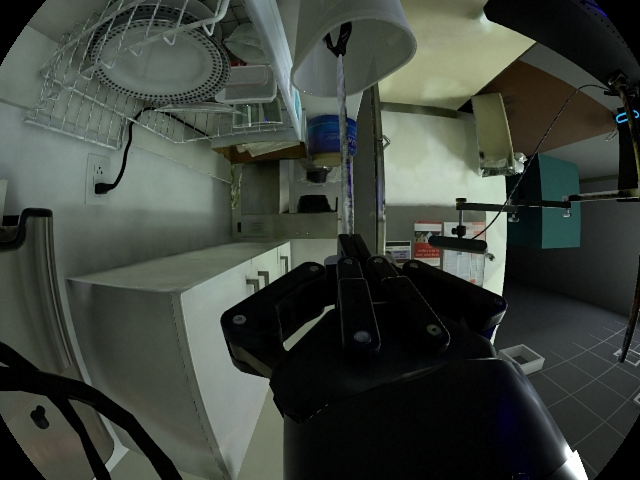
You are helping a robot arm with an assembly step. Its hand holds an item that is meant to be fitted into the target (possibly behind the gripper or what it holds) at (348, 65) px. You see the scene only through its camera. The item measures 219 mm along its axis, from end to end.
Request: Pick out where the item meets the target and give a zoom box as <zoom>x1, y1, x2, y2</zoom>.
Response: <zoom>200, 0, 490, 290</zoom>
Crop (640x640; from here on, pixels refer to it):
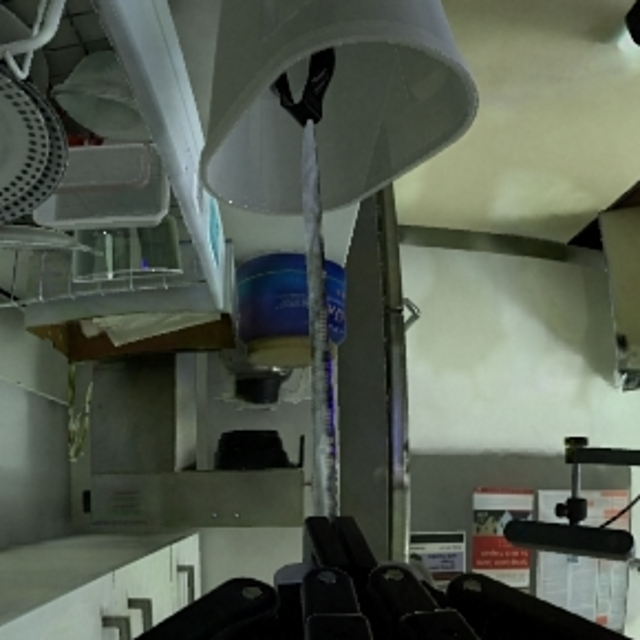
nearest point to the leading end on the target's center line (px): (327, 145)
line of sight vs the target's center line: 54°
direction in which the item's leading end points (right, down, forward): [0.00, -0.99, 0.16]
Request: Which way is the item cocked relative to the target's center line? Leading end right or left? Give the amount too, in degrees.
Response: 1° left
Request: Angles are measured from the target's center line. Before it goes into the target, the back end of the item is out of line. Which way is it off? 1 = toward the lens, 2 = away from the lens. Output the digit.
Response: 1
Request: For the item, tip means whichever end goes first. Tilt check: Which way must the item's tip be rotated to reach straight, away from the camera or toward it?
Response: The tip must be rotated 13° toward the camera.
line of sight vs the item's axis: 39°
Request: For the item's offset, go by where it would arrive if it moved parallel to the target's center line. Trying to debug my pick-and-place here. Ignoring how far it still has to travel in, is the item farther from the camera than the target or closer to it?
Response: Closer
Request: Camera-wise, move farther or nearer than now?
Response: Farther
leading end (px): (308, 122)
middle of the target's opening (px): (327, 144)
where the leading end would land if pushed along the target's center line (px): (308, 121)
